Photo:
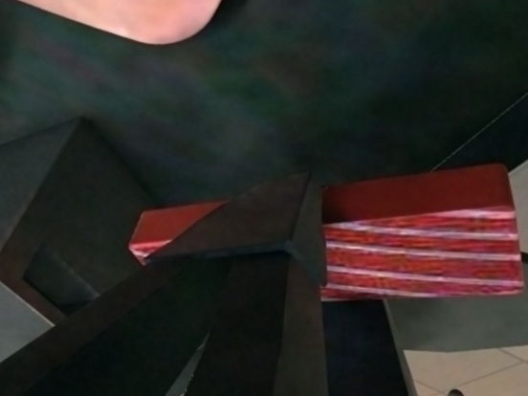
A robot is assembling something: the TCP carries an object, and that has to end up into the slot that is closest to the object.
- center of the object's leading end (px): (160, 260)
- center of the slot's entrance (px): (66, 289)
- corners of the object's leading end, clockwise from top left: (140, 210), (189, 272), (178, 307), (125, 246)
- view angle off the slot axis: 44.1°
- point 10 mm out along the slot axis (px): (96, 284)
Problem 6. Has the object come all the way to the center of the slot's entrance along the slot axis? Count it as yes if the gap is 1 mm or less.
no
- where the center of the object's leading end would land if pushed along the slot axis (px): (76, 275)
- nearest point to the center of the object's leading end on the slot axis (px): (152, 275)
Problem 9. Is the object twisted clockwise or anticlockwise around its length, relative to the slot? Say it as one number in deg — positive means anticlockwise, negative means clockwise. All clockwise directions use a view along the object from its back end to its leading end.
0.9
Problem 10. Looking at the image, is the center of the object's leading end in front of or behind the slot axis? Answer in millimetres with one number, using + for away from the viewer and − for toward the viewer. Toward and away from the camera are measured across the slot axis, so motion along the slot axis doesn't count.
3.9
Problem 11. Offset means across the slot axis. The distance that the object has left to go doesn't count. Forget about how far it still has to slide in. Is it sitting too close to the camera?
No
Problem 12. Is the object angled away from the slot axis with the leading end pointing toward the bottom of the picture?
no
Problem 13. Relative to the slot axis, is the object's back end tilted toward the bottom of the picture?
yes
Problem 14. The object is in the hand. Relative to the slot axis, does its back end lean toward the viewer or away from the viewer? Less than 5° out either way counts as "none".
none
